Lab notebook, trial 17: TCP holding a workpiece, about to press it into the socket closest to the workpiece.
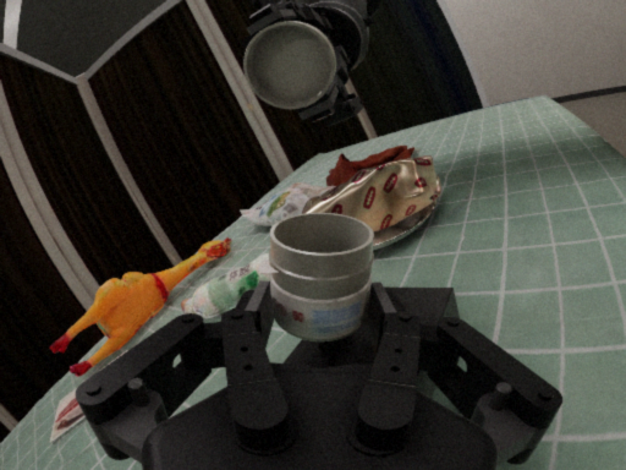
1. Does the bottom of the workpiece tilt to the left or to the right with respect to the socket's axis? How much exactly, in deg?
24.3° left

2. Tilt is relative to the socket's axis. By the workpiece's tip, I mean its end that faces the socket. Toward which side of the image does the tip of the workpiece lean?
Left

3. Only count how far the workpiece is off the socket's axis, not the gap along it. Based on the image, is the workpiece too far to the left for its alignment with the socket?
Yes

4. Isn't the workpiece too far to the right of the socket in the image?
No

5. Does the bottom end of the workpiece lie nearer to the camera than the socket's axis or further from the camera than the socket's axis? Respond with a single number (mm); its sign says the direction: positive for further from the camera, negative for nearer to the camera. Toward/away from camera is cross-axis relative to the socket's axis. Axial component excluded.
+5.0

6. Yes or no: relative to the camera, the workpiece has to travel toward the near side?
Yes

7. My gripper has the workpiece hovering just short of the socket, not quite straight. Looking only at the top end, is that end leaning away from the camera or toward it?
Toward the camera.

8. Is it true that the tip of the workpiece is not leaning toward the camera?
Yes
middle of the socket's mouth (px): (361, 333)
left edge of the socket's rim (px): (320, 355)
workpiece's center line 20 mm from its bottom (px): (320, 280)
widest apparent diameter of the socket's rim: 94 px
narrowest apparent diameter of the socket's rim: 61 px
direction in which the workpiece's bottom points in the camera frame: [-0.01, 0.91, 0.41]
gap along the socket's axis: 21.8 mm
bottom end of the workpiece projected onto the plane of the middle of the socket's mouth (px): (335, 340)
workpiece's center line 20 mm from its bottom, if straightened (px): (302, 282)
